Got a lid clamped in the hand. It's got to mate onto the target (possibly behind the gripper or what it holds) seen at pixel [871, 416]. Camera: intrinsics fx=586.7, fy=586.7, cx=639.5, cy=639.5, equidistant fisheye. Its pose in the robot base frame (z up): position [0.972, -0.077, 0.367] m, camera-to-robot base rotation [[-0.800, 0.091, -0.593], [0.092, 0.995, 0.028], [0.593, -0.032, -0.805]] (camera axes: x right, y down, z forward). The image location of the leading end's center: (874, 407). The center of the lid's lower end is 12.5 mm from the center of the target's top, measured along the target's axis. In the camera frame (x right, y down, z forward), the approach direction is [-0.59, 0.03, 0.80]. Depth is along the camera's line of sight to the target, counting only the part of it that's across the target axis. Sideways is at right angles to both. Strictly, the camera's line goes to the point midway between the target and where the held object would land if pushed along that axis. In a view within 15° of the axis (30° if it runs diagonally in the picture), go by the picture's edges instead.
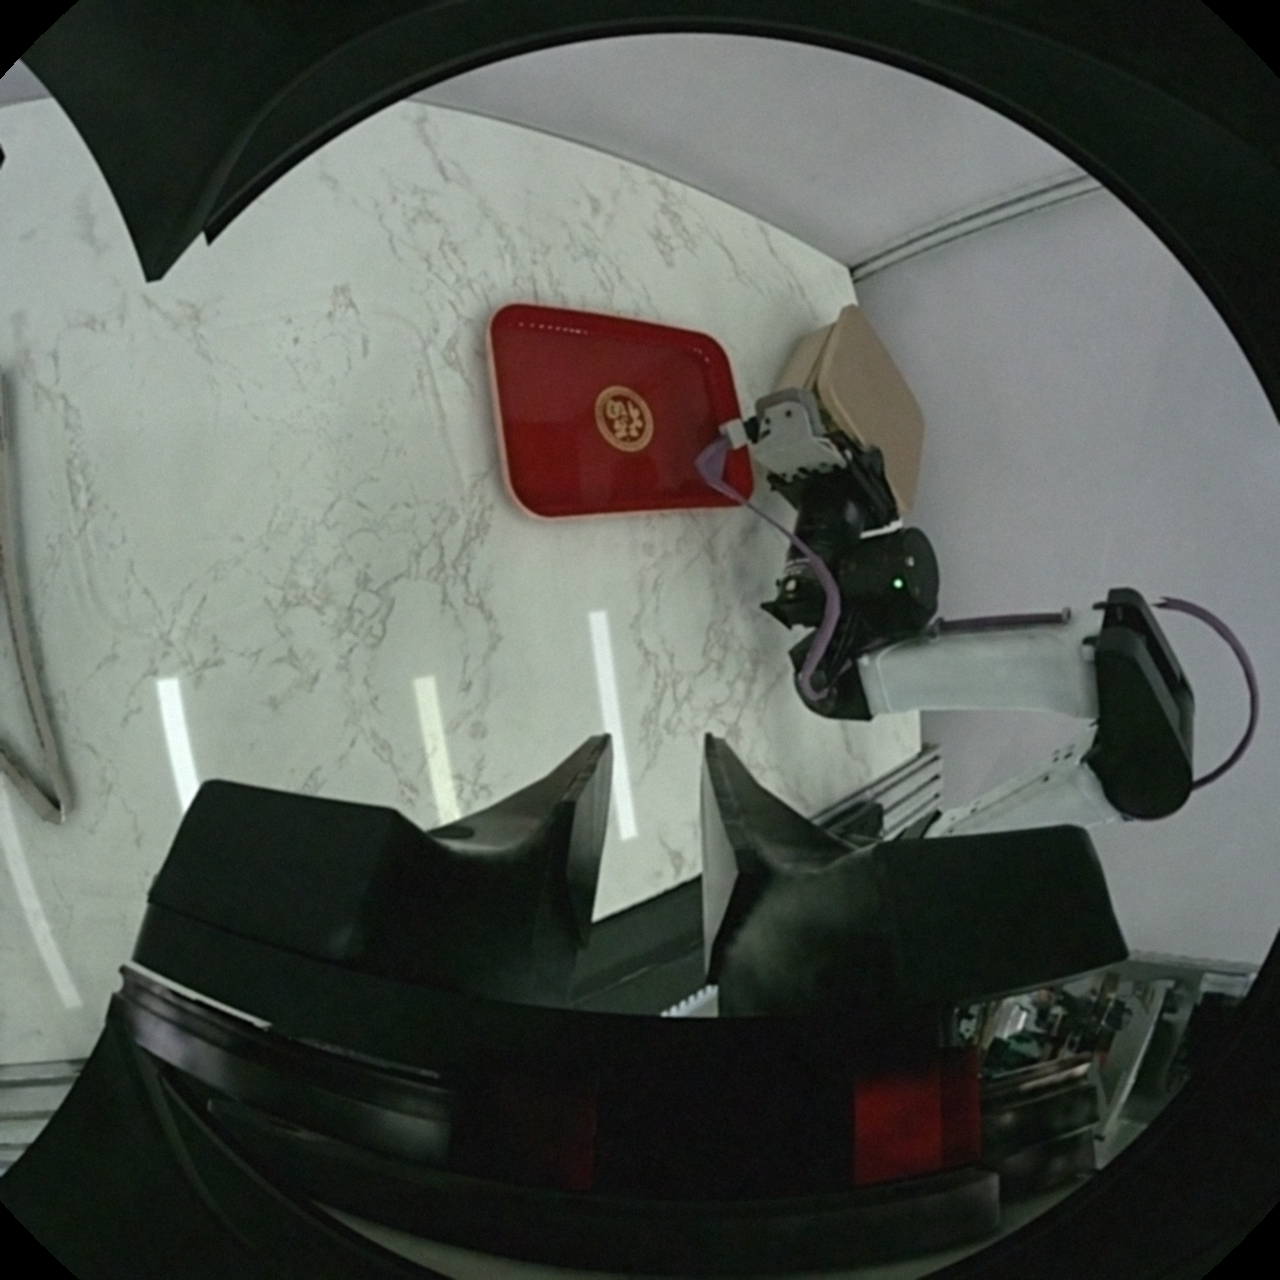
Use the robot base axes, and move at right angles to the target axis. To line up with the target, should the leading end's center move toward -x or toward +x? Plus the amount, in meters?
0.012 m -x
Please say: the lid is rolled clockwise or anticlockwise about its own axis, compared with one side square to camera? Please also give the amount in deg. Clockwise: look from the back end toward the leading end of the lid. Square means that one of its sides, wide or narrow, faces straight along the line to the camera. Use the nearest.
31 deg anticlockwise
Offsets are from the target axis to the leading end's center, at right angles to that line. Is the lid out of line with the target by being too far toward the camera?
Yes
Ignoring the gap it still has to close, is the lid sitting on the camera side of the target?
Yes
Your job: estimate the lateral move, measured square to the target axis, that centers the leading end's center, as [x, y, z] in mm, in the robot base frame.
[-12.4, 4.9, 0.0]
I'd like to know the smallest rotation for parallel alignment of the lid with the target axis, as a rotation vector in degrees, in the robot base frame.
[-2, 4, 0]
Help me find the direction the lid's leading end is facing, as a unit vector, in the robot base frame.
[0.07, 0.03, -1.00]
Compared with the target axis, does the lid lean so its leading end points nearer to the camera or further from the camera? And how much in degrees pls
4 deg nearer
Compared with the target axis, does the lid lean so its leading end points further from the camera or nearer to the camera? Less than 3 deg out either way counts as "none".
Nearer
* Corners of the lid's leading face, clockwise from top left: (843, 299), (918, 420), (901, 526), (812, 390)
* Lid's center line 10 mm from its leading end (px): (882, 404)
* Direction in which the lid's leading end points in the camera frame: [-0.64, 0.06, 0.76]
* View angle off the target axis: 63 deg
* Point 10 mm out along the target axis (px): (879, 414)
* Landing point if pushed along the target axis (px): (865, 410)
